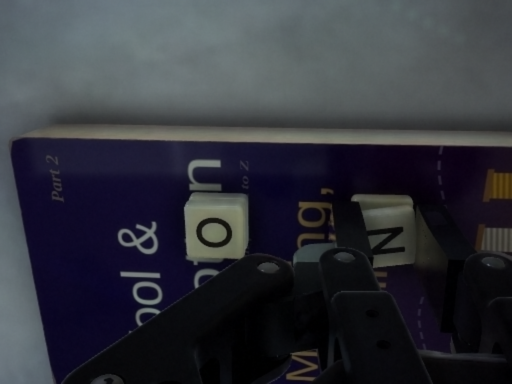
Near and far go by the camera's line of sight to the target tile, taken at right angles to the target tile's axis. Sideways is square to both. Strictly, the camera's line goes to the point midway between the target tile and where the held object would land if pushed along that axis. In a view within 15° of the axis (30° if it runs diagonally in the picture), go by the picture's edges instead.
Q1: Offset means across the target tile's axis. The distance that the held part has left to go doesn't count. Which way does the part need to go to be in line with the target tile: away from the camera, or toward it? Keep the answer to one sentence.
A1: It needs to go toward the camera.

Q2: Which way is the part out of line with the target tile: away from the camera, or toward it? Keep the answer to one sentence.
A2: It is out of line away from the camera.

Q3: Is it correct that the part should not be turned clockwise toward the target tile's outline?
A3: No

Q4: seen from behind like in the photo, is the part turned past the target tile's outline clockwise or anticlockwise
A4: anticlockwise

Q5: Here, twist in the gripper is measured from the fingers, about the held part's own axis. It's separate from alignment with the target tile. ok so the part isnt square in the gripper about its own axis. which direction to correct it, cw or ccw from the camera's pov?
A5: cw

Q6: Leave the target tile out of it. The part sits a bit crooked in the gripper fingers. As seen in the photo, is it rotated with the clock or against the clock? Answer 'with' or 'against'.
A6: against

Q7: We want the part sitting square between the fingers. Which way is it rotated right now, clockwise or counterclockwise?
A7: Right now it's rotated counterclockwise, by 10°.
